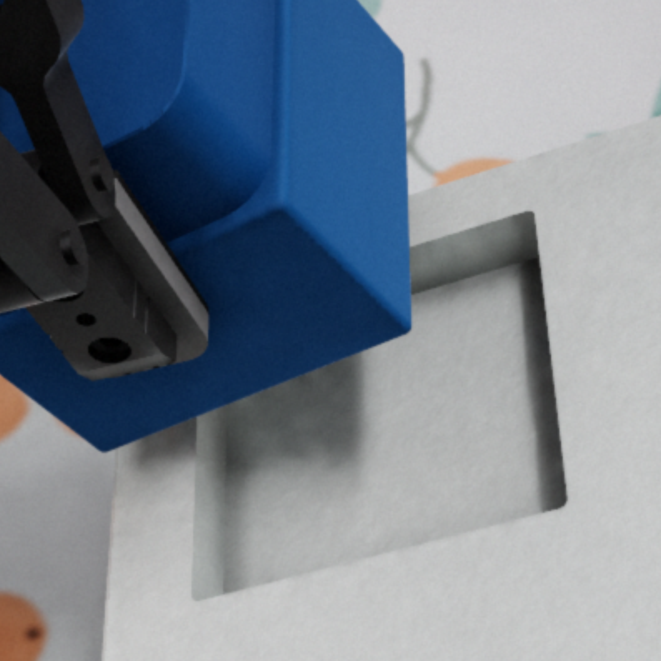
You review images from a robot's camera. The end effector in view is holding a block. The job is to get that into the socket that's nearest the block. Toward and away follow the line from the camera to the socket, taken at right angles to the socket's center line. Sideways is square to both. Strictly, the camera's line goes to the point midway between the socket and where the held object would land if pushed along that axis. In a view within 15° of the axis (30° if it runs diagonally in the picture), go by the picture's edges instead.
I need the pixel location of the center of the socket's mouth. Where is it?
[367, 399]
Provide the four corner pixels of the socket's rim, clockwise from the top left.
[200, 311], [533, 208], [568, 506], [190, 602]
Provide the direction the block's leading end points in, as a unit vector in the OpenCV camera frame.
[0.57, 0.50, 0.65]
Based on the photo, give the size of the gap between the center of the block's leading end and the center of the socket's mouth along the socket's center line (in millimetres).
14 mm
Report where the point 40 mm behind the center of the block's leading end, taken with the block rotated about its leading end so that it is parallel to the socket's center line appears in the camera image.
[152, 95]
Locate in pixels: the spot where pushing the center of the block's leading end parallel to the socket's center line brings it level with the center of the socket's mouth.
[288, 302]
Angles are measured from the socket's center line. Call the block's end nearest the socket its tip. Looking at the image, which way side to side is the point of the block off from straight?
Right
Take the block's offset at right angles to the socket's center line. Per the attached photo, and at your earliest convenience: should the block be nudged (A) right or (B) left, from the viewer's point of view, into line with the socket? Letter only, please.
A
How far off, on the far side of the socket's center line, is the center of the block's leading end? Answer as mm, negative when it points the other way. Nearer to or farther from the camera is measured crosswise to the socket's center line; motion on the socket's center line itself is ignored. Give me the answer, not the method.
31
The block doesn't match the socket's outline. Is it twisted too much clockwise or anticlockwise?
clockwise
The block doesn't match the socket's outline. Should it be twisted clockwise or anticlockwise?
anticlockwise
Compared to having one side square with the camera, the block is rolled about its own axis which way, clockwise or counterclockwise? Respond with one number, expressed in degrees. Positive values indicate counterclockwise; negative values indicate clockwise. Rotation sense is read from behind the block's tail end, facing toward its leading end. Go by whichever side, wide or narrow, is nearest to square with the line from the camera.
-35
